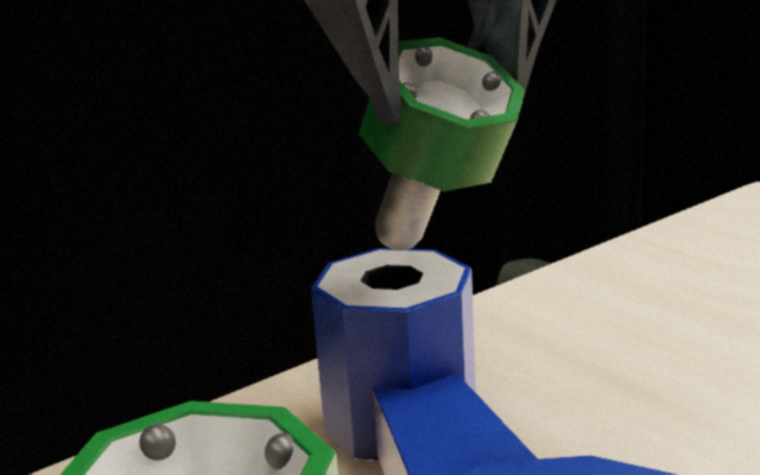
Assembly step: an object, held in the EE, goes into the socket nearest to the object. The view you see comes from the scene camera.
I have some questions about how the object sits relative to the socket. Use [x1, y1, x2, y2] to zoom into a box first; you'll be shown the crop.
[250, 20, 550, 320]
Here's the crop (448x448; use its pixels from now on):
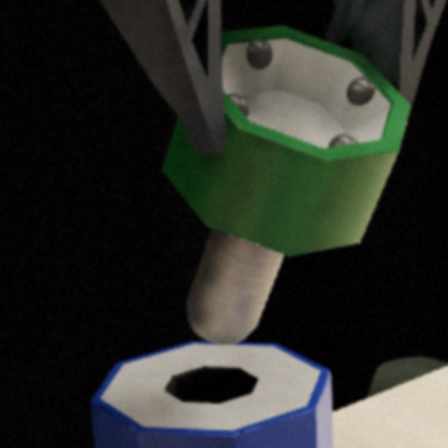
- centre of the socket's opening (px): [211, 384]
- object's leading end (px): [217, 324]
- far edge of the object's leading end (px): [219, 303]
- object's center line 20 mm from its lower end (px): [253, 226]
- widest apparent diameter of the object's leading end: 67 px
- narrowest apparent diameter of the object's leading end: 43 px
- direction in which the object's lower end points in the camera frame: [-0.26, 0.72, 0.64]
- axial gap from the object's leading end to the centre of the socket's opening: 10.8 mm
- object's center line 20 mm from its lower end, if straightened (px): [209, 202]
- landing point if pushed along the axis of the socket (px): [221, 387]
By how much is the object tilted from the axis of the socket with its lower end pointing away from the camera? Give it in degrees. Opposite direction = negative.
21
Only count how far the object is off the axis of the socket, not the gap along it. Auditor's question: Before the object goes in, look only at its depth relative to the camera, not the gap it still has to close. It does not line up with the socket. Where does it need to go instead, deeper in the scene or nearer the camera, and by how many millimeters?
Deeper in the scene, 1.7 mm
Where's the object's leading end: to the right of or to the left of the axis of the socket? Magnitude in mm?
1.5 mm right
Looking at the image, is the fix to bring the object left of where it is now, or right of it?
The fix is to bring it left.
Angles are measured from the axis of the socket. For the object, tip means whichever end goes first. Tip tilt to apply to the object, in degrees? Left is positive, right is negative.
-18°
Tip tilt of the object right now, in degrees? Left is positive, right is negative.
+18°
